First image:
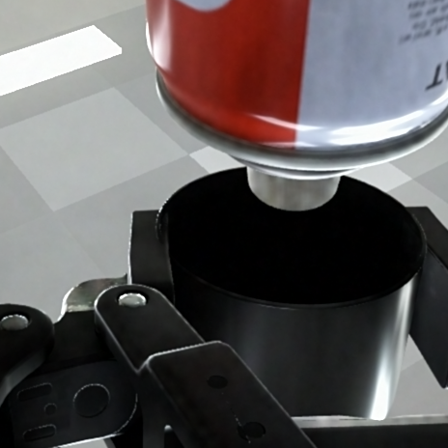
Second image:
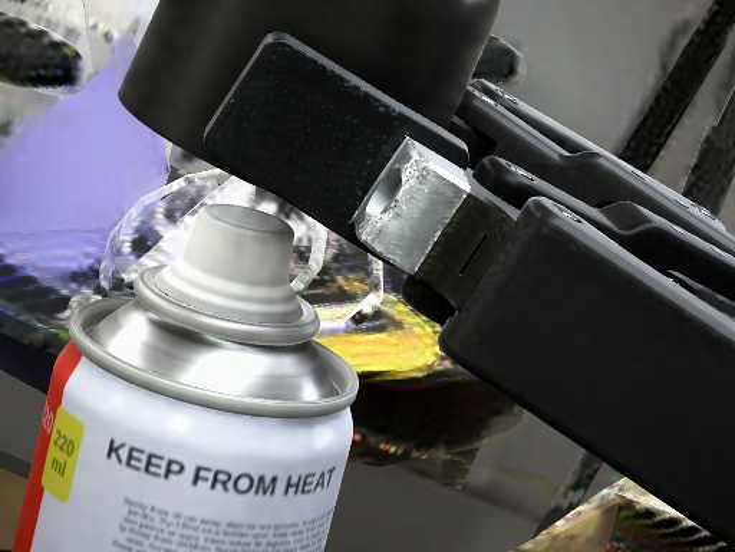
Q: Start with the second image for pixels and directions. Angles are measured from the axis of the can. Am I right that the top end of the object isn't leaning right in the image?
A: No
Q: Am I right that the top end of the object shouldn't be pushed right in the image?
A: Yes
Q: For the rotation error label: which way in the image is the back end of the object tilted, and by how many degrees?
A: Right, 11°
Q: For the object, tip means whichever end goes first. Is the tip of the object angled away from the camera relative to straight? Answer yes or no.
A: no
